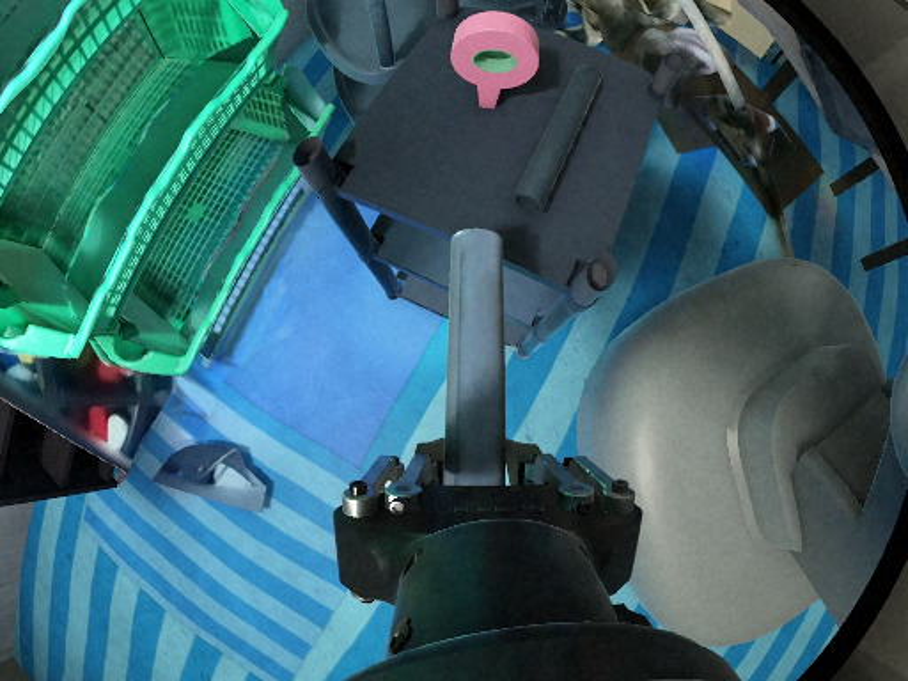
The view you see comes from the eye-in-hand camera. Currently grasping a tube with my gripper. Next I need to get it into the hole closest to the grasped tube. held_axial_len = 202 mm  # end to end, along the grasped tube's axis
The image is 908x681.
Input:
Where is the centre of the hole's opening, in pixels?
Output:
(494, 61)
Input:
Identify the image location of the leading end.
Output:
(476, 239)
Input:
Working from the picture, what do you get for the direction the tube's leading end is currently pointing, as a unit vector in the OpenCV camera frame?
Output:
[0.03, -0.91, 0.41]
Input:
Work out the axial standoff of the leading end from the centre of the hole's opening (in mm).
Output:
169.2
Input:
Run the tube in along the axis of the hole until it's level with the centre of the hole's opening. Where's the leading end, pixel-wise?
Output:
(495, 59)
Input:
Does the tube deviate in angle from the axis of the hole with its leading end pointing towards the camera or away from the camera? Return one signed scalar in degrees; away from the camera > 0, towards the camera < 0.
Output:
+16.0
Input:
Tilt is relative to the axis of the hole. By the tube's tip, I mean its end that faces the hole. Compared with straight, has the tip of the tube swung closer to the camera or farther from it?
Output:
farther
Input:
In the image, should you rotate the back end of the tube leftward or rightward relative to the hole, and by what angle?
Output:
Leftward, 4.6°
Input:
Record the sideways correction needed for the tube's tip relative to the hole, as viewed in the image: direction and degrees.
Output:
Right, 4.6°
